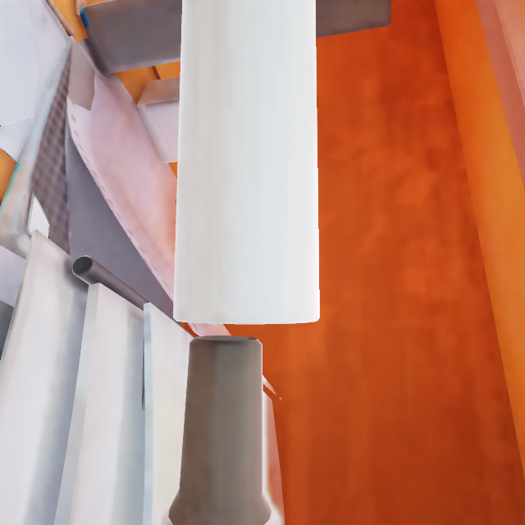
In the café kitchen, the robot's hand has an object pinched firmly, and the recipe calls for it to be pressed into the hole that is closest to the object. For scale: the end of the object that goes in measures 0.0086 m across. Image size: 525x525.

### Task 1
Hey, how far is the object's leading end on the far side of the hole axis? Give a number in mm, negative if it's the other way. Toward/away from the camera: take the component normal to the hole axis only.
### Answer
4.5

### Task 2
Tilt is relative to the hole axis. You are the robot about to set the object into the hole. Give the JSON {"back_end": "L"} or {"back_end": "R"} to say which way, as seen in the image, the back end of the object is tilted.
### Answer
{"back_end": "L"}

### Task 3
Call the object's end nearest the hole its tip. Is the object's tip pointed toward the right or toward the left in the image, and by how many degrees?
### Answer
Toward the right, 2°

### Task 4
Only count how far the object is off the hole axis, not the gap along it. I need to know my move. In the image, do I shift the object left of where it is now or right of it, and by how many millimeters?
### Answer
Right of it, 2.2 mm

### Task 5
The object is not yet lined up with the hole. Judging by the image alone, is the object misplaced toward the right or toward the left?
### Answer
Toward the left

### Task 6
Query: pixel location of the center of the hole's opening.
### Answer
(246, 319)

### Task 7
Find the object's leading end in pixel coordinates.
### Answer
(226, 338)

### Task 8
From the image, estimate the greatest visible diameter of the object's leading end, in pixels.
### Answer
73 px

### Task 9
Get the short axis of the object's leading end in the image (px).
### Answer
6 px

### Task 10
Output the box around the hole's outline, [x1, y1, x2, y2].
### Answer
[183, 316, 309, 322]

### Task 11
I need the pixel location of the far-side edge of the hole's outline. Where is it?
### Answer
(245, 316)

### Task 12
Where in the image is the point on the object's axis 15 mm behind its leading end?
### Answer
(221, 475)

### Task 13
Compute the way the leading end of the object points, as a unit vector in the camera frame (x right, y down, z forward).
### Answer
[0.03, -1.00, 0.09]

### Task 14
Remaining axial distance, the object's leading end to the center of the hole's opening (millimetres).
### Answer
2.3 mm

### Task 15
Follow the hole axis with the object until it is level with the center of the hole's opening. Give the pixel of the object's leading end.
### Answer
(226, 317)

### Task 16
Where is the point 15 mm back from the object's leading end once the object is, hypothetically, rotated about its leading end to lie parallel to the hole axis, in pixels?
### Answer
(225, 474)
